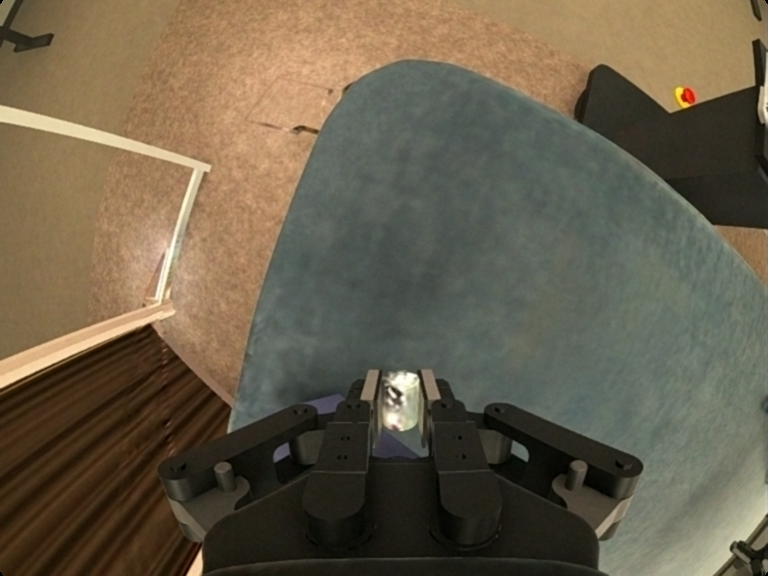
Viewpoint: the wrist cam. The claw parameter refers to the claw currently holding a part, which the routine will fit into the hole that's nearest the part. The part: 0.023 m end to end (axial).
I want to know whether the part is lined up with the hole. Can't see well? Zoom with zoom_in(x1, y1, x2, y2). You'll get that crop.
zoom_in(300, 330, 460, 490)
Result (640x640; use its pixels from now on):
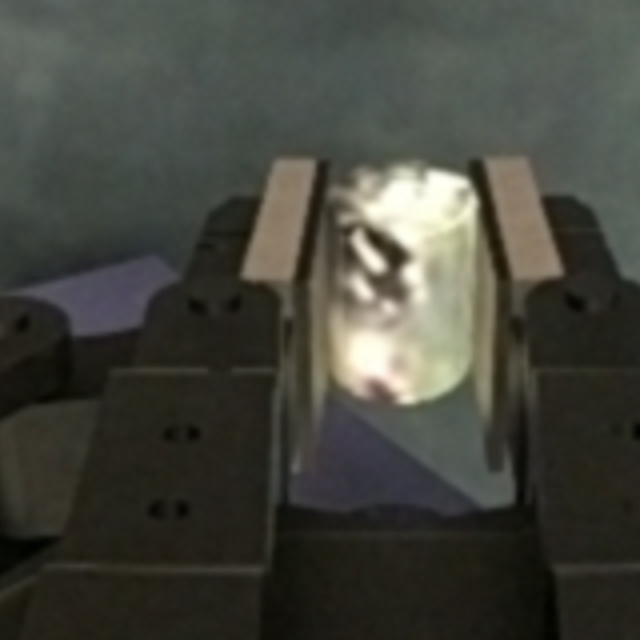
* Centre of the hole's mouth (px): (396, 546)
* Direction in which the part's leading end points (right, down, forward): [0.01, 0.96, 0.27]
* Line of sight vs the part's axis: 51°
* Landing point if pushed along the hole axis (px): (380, 549)
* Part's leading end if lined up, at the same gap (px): (418, 356)

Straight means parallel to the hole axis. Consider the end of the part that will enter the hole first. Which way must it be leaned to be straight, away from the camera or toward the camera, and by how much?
Toward the camera, 5°

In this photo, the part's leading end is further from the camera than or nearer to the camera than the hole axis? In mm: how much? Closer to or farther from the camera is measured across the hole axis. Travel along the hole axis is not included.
Nearer, 0.9 mm
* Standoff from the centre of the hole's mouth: 30.6 mm
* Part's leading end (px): (400, 359)
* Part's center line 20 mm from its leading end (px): (402, 218)
